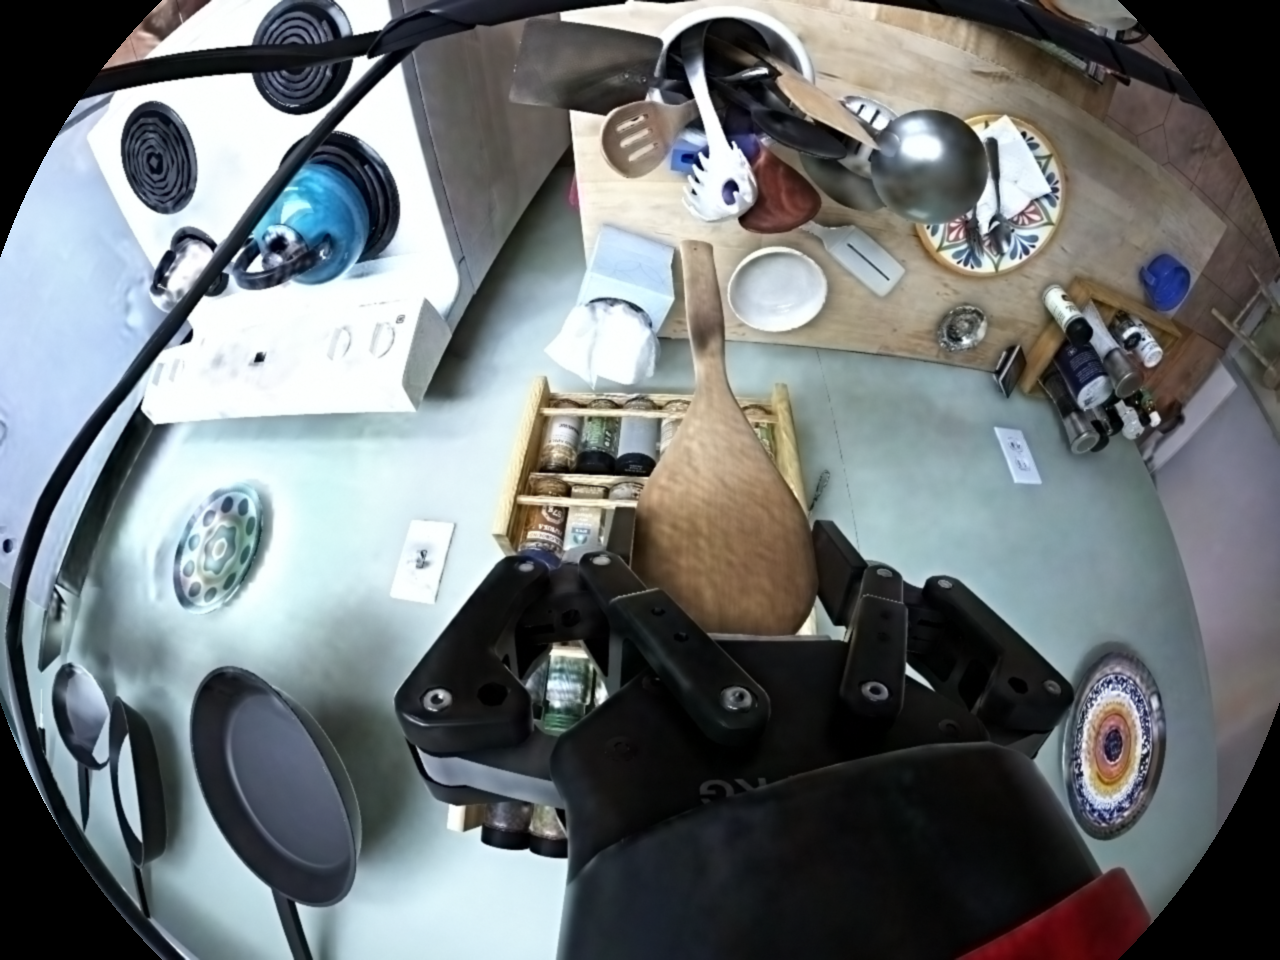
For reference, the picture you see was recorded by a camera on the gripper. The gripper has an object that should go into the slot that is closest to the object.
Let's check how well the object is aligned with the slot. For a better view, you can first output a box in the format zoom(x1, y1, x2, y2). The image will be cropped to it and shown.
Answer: zoom(580, 130, 800, 350)
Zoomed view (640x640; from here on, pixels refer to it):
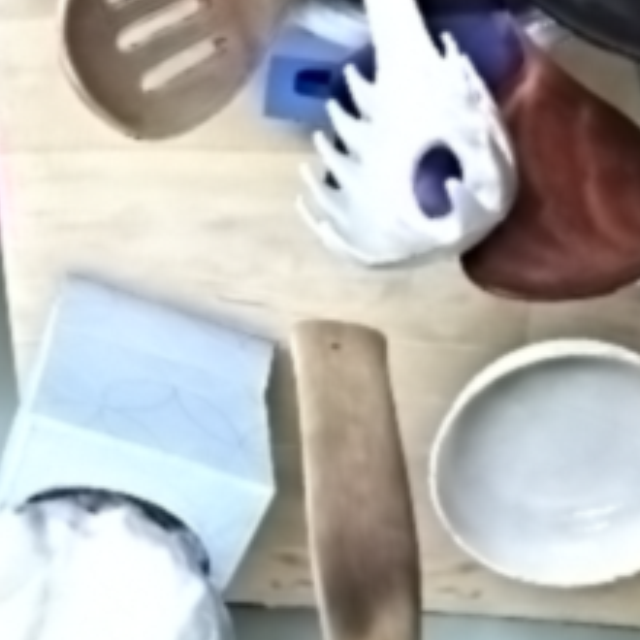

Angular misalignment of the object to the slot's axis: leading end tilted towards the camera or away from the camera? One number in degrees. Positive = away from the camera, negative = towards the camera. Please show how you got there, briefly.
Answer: If it were straight, the object would be seen about 29° from end-on
It's seen about 20° from end-on
Its tail end leans 29 - 20 = 9° towards the camera, so its leading end points away from the camera
So: 9

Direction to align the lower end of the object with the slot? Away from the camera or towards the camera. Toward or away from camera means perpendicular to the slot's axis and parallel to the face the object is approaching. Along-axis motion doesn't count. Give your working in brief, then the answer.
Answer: Leading end at x=337, y=332, slot at x=333, y=85
Gap along the axis ≈ 223.5 mm
Pushed straight in, it lands at x=324, y=90
Its miss has a component of 4.4 px away from the camera
Scale that way ≈ 2.15 px/mm
Offset = 4.4 / 2.15 = 2.0 mm
So: Towards

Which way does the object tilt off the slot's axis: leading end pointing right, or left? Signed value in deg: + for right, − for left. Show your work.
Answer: Leading end at x=337, y=332
50 mm back along its center line: x=345, y=399
If it were straight, that would be at x=341, y=424
The difference has a component of 5.3 px right
At about 3.98 px/mm, that's 5.3 / 3.98 = 1.3 mm
Its tail end leans asin(1.3 / 50) = 1° that way, so its leading end points left
So: -1

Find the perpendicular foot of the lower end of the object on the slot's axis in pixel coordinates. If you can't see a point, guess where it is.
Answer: x=350, y=326
